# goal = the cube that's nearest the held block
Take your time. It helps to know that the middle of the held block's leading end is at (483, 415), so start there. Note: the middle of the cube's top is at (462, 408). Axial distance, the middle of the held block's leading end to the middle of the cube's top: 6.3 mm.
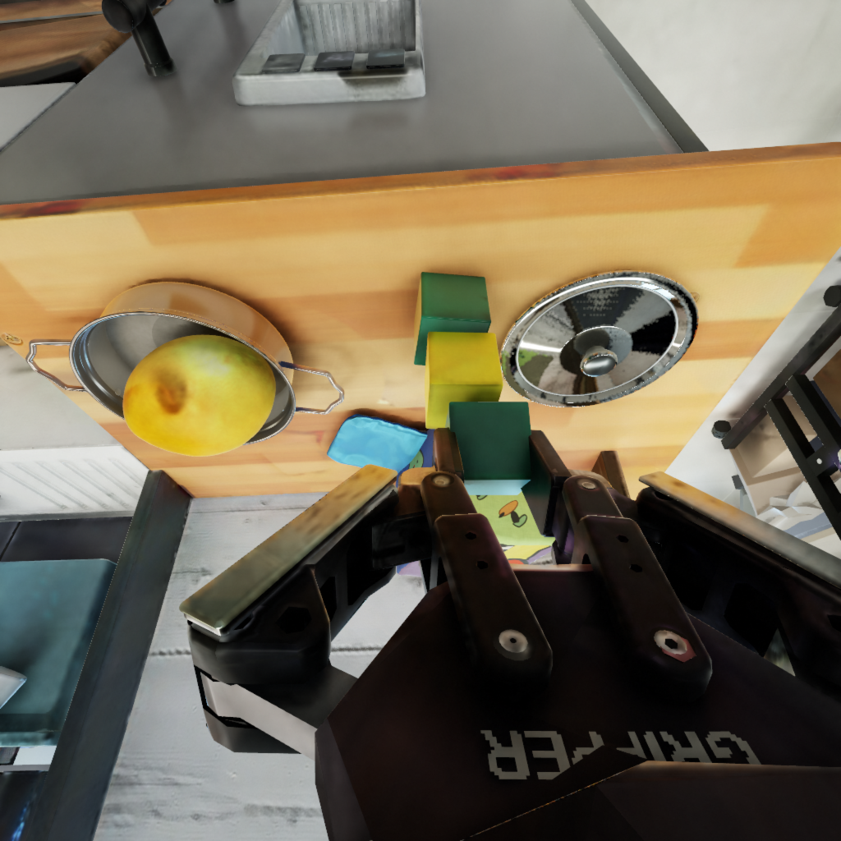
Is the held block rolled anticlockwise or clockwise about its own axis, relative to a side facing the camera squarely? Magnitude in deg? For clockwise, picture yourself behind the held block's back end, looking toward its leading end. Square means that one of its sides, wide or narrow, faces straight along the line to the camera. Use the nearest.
9° clockwise

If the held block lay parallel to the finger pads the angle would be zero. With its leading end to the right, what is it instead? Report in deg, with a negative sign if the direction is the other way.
-1

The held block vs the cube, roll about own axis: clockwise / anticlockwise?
anticlockwise

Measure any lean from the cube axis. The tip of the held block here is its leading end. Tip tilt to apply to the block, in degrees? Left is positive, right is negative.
+3°

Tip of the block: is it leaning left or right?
Right.

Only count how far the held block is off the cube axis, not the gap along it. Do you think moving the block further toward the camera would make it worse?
Yes

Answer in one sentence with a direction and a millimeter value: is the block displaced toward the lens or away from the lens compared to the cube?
It is displaced 3.0 mm toward the lens.

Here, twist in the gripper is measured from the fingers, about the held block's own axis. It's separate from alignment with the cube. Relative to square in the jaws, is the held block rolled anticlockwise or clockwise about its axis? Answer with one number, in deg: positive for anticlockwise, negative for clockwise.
2

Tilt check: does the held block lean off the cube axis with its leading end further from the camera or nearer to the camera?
nearer

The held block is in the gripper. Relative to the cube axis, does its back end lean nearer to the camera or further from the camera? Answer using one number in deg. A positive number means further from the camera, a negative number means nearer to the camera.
15
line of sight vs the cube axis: 53°
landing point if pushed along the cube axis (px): (481, 402)
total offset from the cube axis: 8.6 mm
